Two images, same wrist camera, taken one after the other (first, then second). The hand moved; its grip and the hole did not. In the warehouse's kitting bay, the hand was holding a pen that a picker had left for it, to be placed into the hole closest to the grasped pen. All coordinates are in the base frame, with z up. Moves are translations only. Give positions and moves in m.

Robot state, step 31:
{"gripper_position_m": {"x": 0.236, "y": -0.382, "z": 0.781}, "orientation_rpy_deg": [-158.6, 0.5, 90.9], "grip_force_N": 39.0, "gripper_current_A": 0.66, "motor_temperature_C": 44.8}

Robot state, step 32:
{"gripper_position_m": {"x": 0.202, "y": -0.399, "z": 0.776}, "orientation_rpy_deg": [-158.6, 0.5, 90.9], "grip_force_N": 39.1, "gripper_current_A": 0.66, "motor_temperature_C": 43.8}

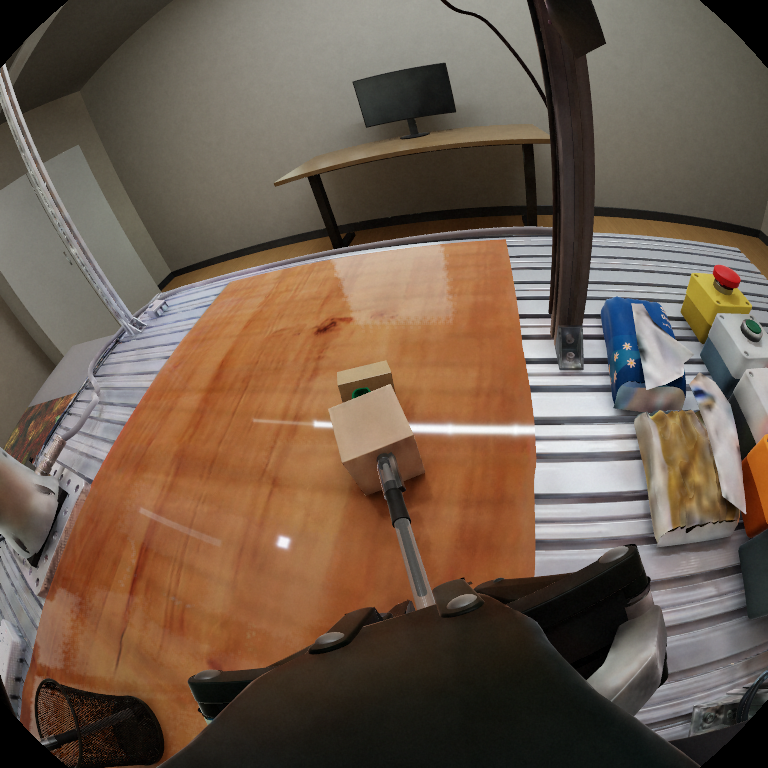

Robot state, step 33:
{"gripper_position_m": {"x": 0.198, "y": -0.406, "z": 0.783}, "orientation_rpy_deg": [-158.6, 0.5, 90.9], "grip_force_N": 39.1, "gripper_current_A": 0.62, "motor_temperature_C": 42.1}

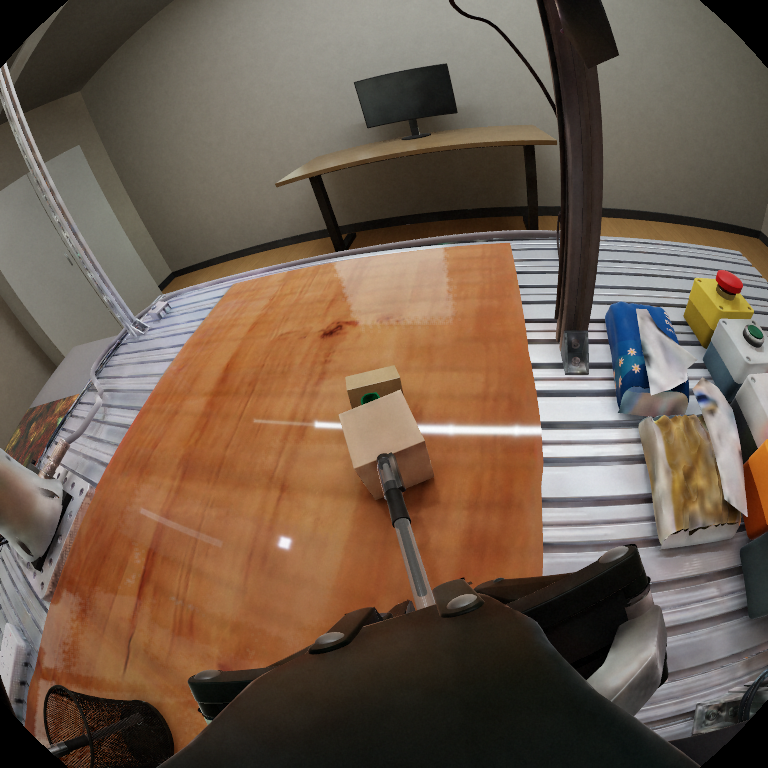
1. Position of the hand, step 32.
{"x": 0.202, "y": -0.399, "z": 0.776}

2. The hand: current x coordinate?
0.198 m

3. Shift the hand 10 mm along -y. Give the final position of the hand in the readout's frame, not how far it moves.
{"x": 0.198, "y": -0.416, "z": 0.783}
